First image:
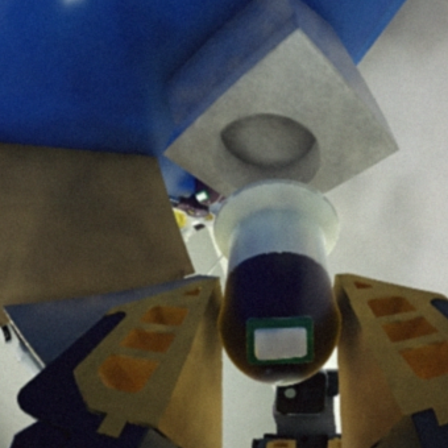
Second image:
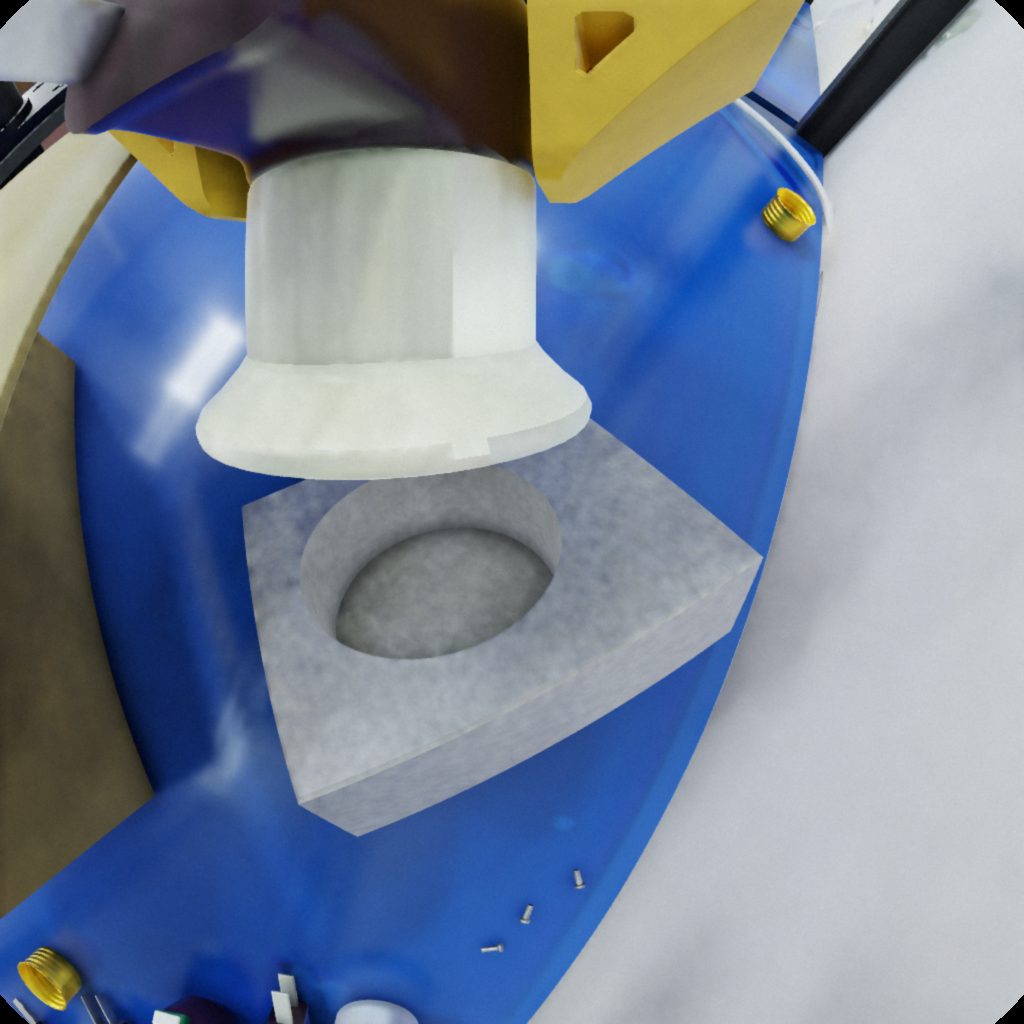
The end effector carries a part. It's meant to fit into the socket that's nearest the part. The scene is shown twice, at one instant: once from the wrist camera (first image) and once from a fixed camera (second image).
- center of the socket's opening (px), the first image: [266, 159]
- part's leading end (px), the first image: [276, 232]
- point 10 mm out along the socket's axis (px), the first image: [264, 175]
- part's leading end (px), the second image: [393, 404]
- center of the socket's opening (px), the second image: [425, 541]
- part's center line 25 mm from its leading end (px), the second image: [391, 203]
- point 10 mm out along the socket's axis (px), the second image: [413, 500]
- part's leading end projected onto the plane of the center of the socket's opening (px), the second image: [439, 577]
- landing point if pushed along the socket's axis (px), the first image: [278, 172]
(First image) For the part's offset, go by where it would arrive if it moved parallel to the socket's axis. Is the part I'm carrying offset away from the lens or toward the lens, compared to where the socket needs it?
It's offset away from the lens.
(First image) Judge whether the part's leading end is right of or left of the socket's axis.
right
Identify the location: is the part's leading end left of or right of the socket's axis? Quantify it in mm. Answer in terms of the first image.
5.9 mm right
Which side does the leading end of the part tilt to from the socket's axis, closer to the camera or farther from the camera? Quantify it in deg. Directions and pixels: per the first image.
16 degrees farther
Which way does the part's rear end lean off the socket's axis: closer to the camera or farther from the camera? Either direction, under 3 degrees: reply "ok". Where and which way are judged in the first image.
closer
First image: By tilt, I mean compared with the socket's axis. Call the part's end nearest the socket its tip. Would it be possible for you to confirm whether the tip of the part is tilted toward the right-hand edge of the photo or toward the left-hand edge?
It is tilted toward the left-hand edge.
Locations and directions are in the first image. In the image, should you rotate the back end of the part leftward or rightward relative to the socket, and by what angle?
Leftward, 2°
